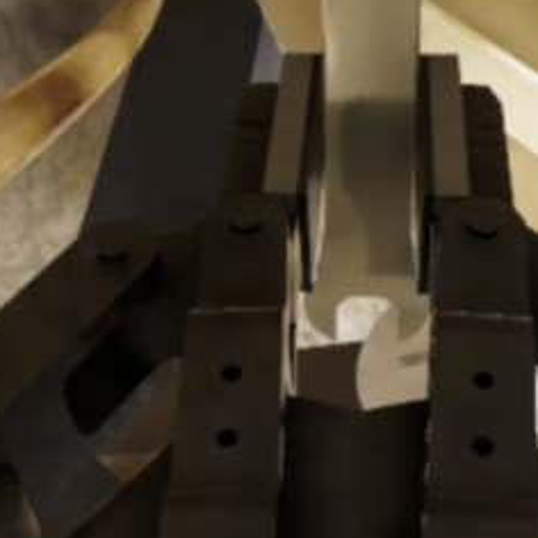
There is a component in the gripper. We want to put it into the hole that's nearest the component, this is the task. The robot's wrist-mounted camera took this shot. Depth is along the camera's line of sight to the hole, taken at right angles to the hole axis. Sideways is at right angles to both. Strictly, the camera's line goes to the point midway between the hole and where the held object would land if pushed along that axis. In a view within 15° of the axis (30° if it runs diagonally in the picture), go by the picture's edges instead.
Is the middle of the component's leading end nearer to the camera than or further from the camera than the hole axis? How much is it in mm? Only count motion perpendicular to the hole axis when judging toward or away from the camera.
Nearer, 14 mm
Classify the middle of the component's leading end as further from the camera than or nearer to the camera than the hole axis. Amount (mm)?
Nearer, 14 mm
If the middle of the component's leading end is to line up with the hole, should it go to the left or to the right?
Right
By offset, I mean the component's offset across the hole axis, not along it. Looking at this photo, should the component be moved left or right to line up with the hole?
It should be moved right.
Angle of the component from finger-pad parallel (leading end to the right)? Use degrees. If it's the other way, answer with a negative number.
0
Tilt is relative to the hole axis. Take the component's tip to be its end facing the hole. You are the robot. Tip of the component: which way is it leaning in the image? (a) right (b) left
b
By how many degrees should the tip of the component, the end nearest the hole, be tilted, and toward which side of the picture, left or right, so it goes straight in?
25° to the right
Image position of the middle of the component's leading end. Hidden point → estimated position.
(367, 337)
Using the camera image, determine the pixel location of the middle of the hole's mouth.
(448, 350)
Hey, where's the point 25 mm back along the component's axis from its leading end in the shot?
(367, 260)
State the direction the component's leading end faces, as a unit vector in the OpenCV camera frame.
[0.03, 0.66, 0.75]
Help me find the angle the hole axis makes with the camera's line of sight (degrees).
41°
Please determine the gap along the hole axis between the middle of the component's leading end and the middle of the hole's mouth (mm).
36 mm
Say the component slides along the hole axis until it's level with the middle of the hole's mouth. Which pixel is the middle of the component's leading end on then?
(433, 416)
